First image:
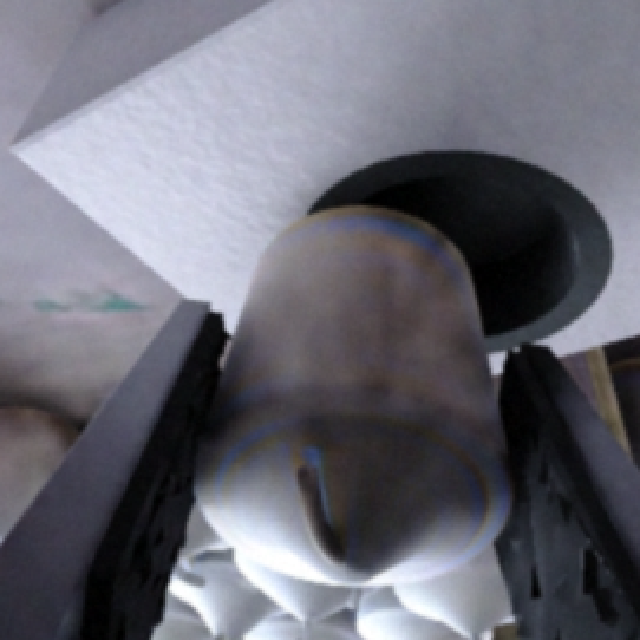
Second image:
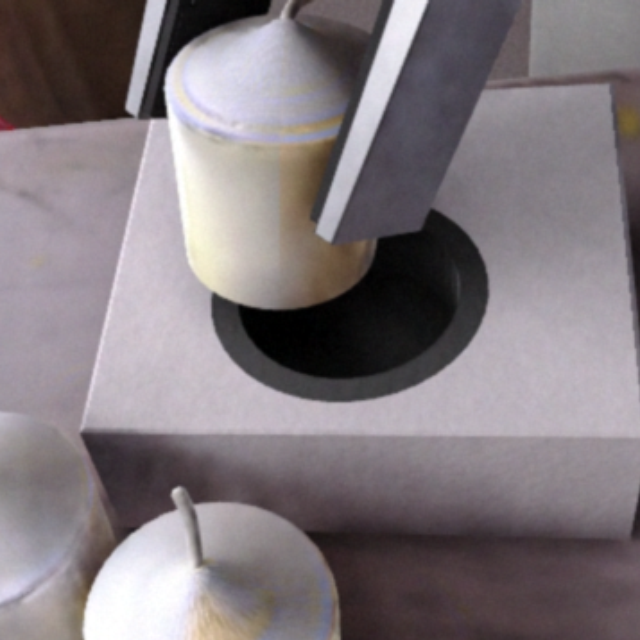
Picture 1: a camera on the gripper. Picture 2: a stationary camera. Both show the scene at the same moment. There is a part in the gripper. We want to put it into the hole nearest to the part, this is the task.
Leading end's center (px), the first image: x=363, y=284
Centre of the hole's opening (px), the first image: x=450, y=266
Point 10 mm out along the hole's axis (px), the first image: x=451, y=318
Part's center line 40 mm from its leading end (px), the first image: x=348, y=525
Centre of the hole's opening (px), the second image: x=347, y=290
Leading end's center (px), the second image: x=280, y=252
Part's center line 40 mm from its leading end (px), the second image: x=278, y=62
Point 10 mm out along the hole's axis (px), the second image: x=342, y=252
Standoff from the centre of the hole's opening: 0.36 cm
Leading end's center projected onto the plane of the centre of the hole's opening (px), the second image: x=283, y=265
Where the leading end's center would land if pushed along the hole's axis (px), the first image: x=364, y=266
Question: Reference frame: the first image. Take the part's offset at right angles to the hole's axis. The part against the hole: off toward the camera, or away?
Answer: away
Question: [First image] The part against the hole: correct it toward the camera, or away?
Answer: toward the camera
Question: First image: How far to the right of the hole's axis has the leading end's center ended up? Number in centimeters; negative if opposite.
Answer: -1.38
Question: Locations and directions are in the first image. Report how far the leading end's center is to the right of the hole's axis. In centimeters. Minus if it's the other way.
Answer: -1.38
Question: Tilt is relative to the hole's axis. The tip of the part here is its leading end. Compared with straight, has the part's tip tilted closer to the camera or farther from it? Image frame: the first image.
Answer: Farther from the camera.
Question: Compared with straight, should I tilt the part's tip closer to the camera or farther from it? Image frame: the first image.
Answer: Closer to the camera.
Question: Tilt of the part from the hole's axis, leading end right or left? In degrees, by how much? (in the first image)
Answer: Left, 2°
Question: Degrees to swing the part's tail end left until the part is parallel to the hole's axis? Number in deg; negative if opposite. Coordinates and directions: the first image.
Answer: 2
